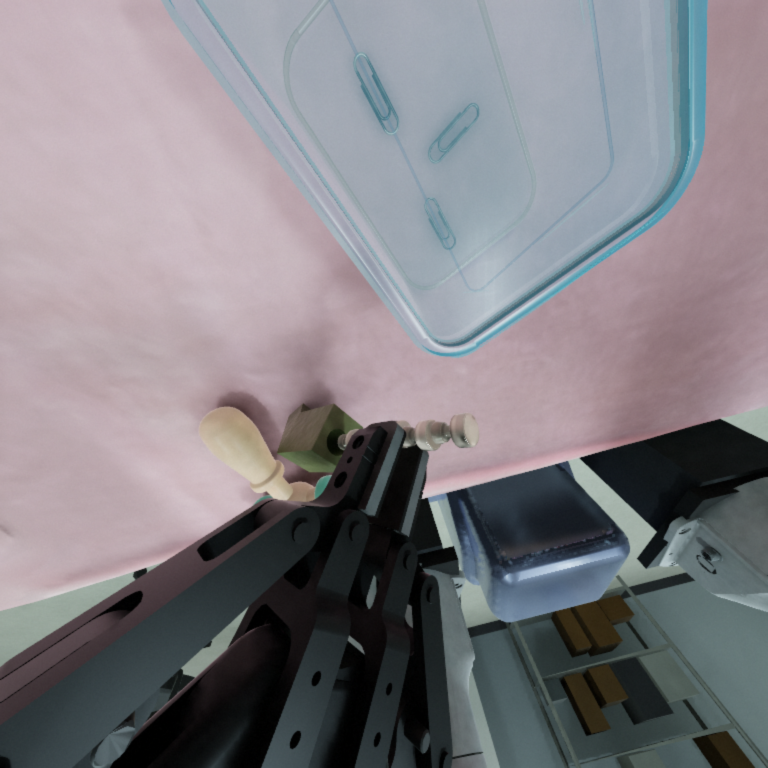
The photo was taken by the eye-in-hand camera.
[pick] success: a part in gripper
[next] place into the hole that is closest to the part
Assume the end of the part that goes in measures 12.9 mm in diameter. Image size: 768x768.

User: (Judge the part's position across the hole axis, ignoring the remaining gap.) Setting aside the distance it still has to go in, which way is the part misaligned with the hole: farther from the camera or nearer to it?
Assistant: Farther
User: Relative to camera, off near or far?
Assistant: Far
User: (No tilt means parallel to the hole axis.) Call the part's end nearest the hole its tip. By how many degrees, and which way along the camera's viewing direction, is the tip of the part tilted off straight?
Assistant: 4° away from the camera
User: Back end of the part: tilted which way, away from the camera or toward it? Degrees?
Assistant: Toward the camera, 4°
